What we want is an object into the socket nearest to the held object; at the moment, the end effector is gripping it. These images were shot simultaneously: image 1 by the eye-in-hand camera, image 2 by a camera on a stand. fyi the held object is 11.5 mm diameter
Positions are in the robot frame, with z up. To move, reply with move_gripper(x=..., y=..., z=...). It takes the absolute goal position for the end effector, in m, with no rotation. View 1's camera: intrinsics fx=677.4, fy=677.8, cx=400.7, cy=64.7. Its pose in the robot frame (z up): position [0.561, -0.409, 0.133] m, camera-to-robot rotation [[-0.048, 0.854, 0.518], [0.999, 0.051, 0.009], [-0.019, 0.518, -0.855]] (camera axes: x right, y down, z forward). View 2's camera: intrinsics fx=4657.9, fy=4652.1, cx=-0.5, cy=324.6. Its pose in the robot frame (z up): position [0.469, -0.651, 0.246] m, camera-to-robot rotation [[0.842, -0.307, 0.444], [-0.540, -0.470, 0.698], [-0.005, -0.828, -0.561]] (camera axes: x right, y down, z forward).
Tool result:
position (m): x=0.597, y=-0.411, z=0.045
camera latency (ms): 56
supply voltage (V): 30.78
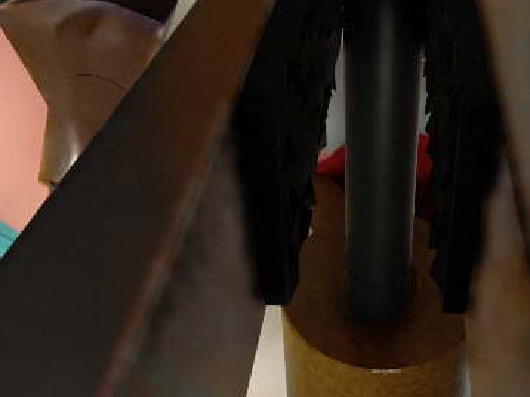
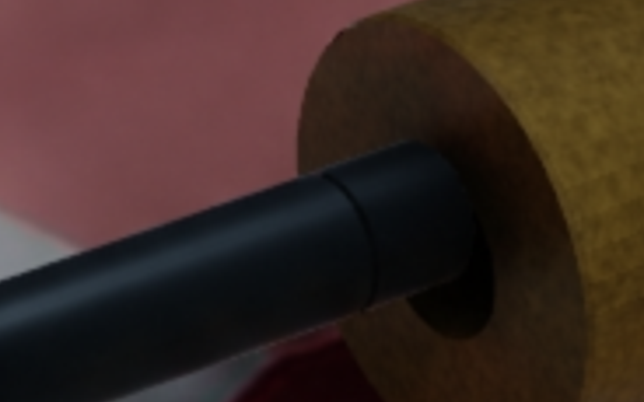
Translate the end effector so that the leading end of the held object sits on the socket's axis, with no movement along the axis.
move_gripper(x=0.597, y=-0.410, z=0.040)

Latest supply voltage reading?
30.78 V
